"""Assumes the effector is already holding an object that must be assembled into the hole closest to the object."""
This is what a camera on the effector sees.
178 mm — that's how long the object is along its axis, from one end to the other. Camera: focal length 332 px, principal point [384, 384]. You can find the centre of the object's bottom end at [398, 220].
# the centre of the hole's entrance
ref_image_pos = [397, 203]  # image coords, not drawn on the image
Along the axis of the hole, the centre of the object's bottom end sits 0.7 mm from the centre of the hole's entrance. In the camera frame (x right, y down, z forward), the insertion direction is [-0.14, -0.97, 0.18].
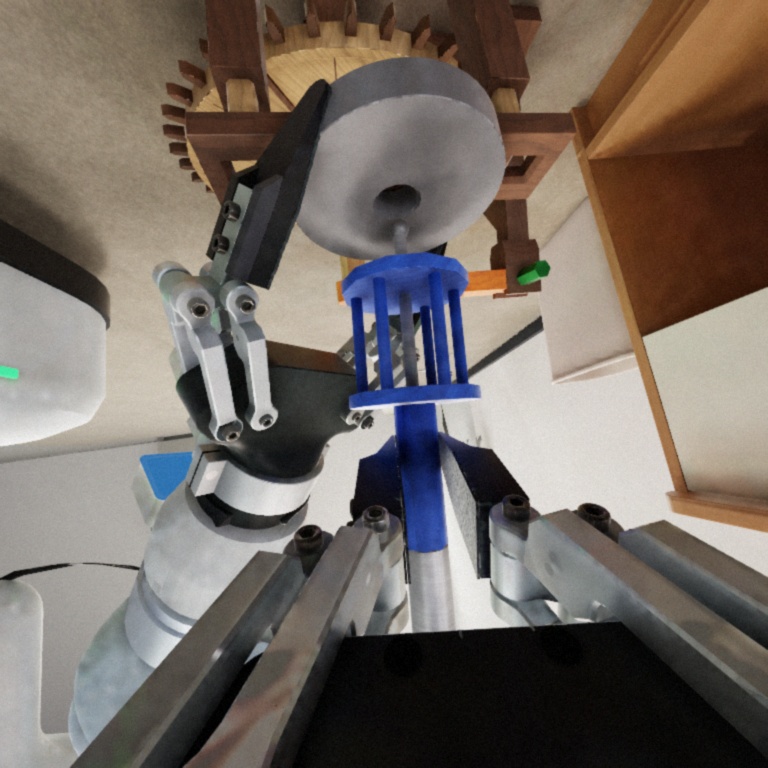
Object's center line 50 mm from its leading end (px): [408, 339]
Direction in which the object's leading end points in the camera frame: [-0.08, -0.99, 0.11]
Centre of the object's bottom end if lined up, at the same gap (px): [397, 204]
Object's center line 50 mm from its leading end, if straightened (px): [417, 335]
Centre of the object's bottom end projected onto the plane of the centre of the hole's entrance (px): [397, 218]
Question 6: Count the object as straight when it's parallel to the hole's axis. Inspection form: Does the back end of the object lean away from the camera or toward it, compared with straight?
The back end leans 4° away from the camera.
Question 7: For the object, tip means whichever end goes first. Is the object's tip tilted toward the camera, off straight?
Yes.
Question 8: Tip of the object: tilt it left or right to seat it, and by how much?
Left by 4°
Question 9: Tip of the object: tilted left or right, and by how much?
Right by 4°
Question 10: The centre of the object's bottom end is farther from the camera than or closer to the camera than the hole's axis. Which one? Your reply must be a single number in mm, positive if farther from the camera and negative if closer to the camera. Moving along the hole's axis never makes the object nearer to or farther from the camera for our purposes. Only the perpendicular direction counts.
9
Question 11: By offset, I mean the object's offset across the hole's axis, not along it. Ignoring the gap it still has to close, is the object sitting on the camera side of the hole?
No
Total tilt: 6°
